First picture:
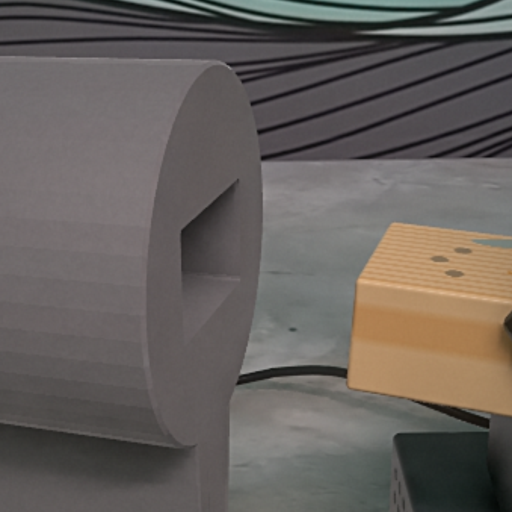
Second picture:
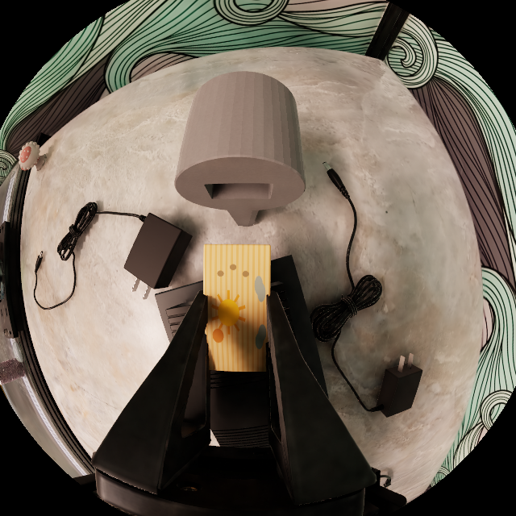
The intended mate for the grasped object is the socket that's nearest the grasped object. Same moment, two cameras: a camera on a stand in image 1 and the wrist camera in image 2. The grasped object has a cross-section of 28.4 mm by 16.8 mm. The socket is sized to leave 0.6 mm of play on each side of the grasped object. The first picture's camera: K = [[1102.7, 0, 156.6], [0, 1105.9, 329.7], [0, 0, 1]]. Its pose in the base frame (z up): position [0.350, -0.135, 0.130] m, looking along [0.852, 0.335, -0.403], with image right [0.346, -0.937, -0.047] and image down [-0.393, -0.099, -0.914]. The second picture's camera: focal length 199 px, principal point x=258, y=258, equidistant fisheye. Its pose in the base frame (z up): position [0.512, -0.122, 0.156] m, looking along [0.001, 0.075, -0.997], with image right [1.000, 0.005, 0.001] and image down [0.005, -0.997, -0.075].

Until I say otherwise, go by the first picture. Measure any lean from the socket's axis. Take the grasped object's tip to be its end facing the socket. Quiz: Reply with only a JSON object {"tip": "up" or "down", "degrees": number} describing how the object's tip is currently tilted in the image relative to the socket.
{"tip": "up", "degrees": 3}
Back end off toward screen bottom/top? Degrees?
Toward screen bottom, 3°
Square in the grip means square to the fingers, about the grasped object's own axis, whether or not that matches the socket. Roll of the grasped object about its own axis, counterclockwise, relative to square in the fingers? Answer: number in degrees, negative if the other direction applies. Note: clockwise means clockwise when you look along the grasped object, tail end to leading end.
0
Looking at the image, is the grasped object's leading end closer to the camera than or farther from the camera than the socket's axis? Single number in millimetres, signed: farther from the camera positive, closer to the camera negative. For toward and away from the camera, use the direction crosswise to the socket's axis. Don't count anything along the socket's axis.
1.2
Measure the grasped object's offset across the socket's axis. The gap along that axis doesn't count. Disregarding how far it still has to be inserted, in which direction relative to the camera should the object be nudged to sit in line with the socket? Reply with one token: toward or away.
toward
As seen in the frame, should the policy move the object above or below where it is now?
Above
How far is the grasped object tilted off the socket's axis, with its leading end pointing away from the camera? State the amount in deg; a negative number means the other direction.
-1
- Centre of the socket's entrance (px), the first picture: x=213, y=258
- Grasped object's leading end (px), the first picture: x=368, y=301
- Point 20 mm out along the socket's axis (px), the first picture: x=340, y=268
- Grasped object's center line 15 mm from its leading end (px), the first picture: x=471, y=315
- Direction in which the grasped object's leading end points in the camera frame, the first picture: [-0.94, -0.15, 0.32]
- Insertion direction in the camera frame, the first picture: [-0.94, -0.10, 0.33]
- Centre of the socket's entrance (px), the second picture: x=239, y=191
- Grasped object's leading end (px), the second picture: x=238, y=245
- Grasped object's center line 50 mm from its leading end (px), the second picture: x=238, y=349
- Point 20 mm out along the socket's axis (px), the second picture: x=238, y=234
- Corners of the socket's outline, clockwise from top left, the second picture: x=203, y=184, x=274, y=183, x=270, y=199, x=211, y=199
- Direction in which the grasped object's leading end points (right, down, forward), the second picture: [0.01, -1.00, 0.02]
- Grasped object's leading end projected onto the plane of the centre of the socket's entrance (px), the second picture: x=239, y=195
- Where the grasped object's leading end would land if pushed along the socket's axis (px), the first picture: x=212, y=286
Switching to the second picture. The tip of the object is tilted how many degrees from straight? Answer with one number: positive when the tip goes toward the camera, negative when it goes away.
+3°
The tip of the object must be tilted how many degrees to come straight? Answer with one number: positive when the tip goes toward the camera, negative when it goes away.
-3°
